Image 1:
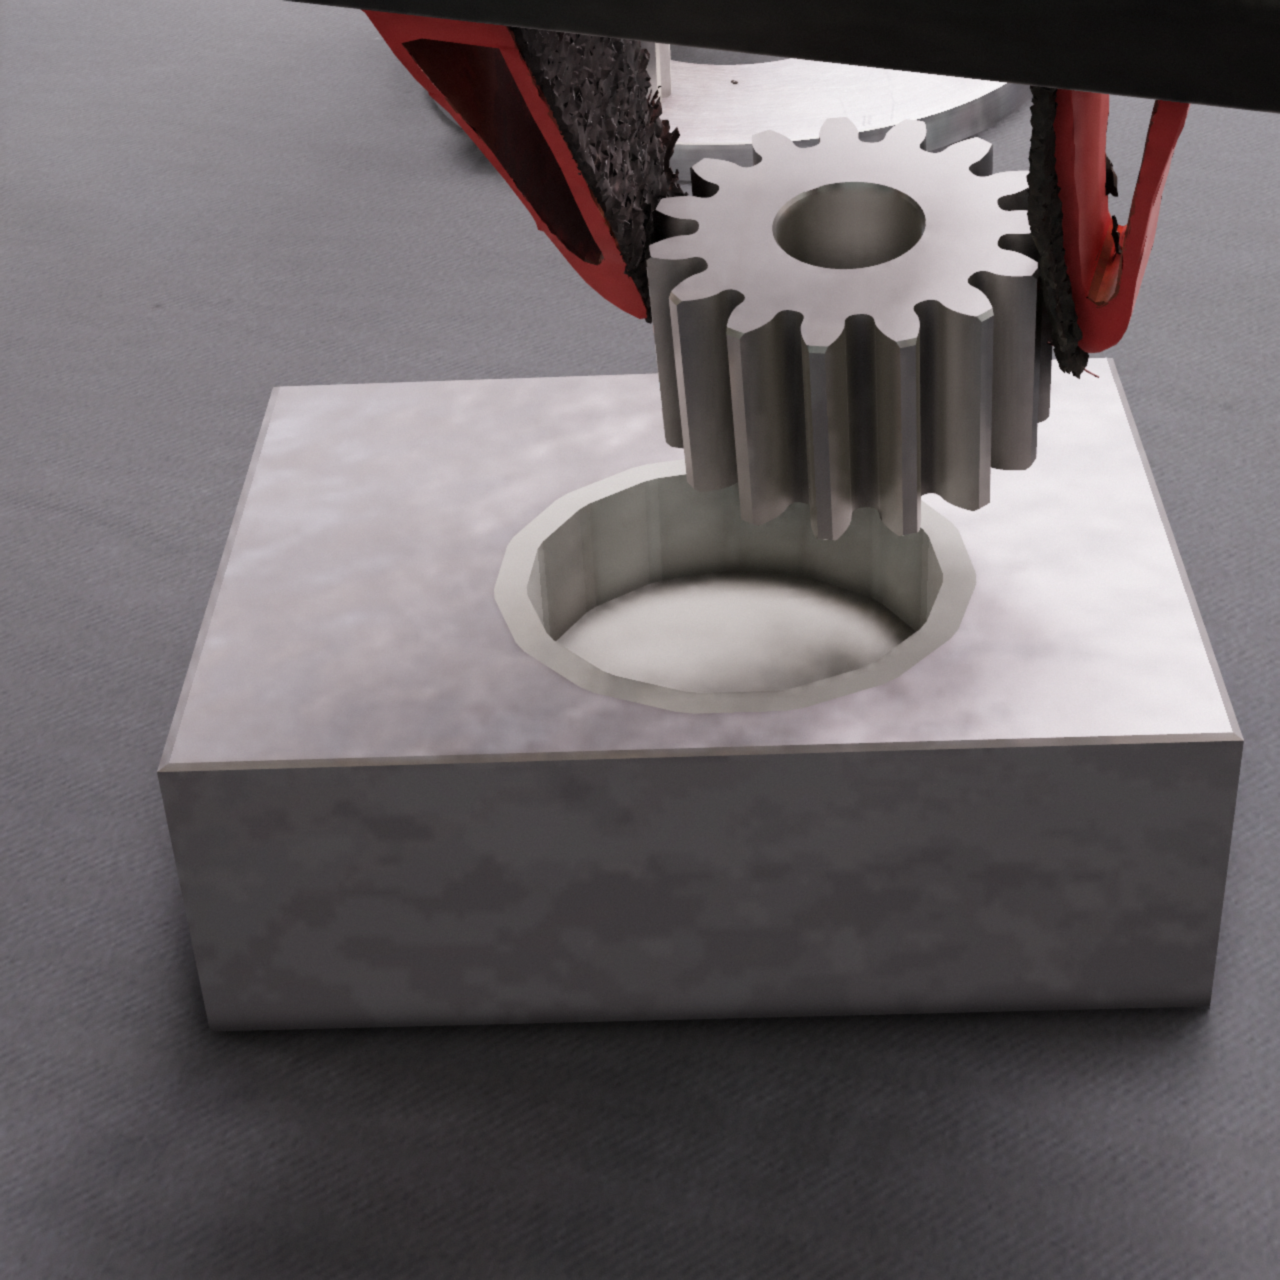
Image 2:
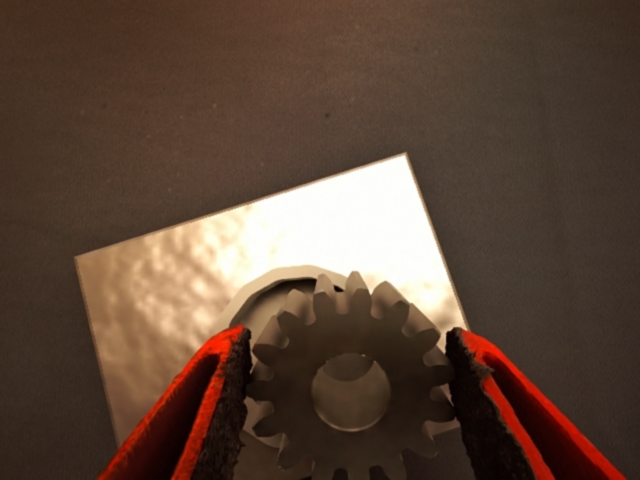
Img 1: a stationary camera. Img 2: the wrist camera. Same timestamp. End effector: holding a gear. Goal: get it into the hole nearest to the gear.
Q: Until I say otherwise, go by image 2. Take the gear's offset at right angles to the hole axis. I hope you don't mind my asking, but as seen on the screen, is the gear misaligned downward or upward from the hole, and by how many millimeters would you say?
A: Upward, 3.8 mm
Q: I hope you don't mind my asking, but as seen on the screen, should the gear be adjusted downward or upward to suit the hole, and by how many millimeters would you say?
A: Downward, 3.8 mm
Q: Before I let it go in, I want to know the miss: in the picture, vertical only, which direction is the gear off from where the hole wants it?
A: Up
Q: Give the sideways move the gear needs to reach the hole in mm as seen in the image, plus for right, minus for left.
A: -13.4 mm
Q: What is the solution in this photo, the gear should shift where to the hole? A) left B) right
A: A
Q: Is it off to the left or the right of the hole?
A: right
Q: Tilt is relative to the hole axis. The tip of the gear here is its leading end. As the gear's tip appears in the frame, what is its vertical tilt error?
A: Tip tilted up
